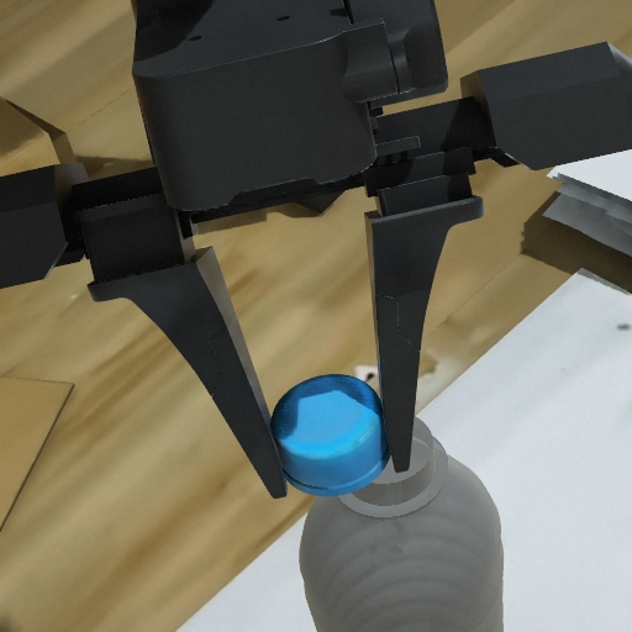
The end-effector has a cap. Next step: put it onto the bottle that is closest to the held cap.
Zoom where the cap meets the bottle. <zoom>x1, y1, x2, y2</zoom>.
<zoom>140, 250, 510, 620</zoom>
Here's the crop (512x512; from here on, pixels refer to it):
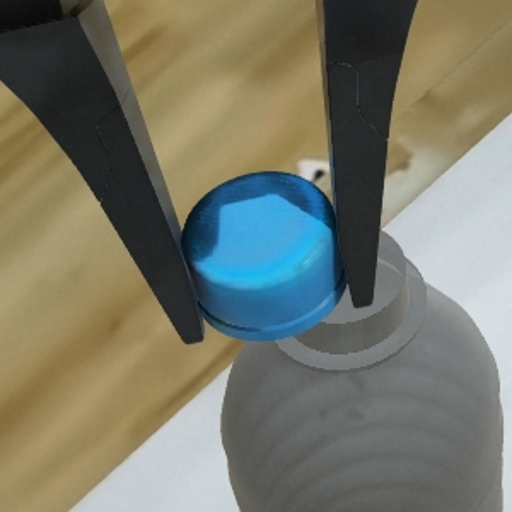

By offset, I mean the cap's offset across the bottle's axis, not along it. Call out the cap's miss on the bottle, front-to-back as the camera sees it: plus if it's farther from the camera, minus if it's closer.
-1.1 mm

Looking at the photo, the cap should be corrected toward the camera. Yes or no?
No

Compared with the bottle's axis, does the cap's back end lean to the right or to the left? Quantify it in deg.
left, 1°

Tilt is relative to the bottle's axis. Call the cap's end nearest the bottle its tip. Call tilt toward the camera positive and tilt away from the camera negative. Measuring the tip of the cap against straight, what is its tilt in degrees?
+3°

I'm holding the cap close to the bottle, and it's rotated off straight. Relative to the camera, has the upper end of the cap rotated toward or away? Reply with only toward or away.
away

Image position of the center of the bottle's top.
(342, 271)

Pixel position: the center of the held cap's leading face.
(270, 279)

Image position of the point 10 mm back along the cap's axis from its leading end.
(261, 246)

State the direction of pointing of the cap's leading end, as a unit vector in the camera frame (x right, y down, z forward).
[0.20, 0.71, 0.67]

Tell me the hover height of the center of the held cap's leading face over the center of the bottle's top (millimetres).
4.1 mm

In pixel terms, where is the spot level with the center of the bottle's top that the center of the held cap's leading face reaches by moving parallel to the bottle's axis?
(273, 291)

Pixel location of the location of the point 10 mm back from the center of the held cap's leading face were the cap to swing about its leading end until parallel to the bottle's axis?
(262, 248)
